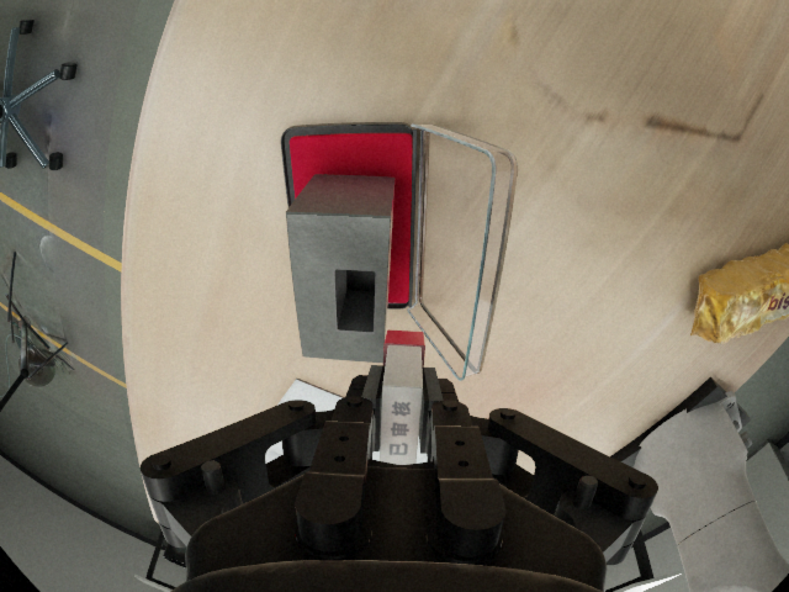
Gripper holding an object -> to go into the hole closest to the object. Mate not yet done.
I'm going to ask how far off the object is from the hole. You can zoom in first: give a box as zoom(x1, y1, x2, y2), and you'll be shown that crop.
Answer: zoom(280, 150, 610, 480)
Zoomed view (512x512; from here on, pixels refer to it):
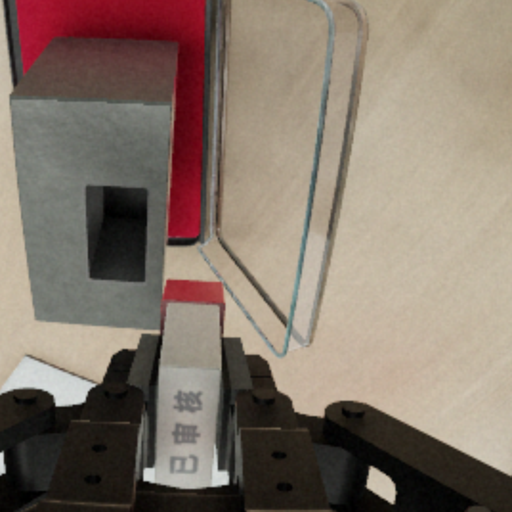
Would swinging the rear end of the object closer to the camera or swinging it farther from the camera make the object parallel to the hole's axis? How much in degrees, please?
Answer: 25° farther
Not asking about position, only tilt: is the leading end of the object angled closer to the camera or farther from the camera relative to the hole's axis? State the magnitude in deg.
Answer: 25° farther
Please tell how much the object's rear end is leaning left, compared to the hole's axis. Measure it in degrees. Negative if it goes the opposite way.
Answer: 3
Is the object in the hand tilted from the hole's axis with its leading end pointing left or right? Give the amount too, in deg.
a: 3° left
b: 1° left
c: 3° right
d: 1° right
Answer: c
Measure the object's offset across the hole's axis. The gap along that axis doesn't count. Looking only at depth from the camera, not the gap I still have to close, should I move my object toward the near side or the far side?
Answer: Toward the near side.
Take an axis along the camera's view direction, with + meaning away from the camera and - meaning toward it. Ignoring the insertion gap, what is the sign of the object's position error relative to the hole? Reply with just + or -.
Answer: +
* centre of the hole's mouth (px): x=116, y=236
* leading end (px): x=191, y=333
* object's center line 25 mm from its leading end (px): x=189, y=364
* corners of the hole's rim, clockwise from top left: x=84, y=184, x=148, y=188, x=145, y=282, x=89, y=278
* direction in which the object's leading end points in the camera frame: [0.04, -0.18, 0.98]
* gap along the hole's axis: 18 mm
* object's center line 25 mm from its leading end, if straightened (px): x=190, y=393
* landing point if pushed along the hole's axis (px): x=192, y=297
